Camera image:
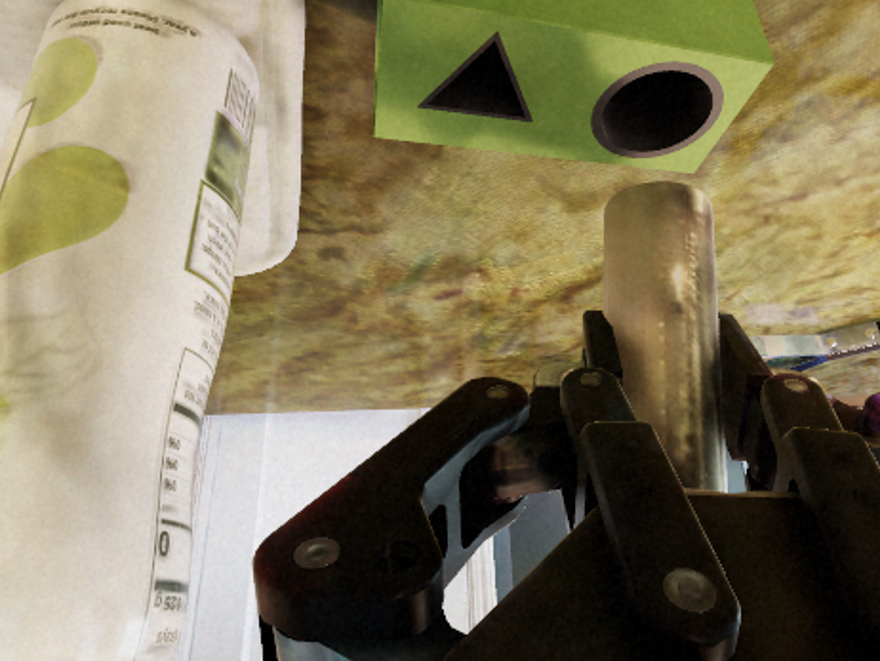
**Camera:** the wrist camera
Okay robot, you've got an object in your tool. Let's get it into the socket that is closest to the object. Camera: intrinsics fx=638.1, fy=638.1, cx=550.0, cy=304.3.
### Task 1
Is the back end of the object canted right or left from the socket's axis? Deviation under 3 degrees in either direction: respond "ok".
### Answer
Left

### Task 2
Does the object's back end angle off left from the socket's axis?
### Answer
Yes

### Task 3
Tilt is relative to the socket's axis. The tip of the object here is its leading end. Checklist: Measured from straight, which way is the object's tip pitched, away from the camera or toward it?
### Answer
The tip is pitched 3° toward the camera.

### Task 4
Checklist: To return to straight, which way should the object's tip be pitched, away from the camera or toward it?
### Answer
The tip should be pitched 3° away from the camera.

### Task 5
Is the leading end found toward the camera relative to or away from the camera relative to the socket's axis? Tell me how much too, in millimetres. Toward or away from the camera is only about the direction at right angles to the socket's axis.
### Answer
Away, 12 mm

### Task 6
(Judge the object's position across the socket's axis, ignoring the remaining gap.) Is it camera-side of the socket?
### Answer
No.

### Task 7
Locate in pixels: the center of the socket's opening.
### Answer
(656, 114)

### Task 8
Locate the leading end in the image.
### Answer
(657, 209)

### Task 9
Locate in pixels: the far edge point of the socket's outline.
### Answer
(663, 149)

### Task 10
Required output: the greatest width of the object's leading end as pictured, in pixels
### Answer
108 px

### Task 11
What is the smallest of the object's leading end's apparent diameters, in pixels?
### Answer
54 px

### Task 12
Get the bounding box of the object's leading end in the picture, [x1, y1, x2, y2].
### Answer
[604, 180, 712, 234]

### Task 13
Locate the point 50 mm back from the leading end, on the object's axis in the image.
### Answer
(661, 383)
